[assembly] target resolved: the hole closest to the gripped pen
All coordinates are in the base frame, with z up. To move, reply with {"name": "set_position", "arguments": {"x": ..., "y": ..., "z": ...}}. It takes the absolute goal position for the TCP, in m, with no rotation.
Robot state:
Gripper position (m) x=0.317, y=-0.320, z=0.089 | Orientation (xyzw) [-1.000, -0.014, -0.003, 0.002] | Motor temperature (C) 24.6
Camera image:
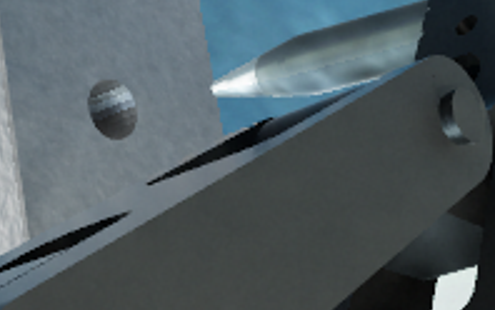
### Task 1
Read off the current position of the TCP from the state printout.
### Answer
x=0.317, y=-0.320, z=0.089
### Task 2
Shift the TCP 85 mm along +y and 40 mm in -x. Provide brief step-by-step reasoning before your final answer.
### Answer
Now at x=0.317, y=-0.320, z=0.089
Move by x=-0.040, y=0.085, z=0.000
x: 0.317 - 0.040 = 0.277
y: -0.320 + 0.085 = -0.235
z: 0.089 + 0.000 = 0.089
=> {"name": "set_position", "arguments": {"x": 0.277, "y": -0.235, "z": 0.089}}
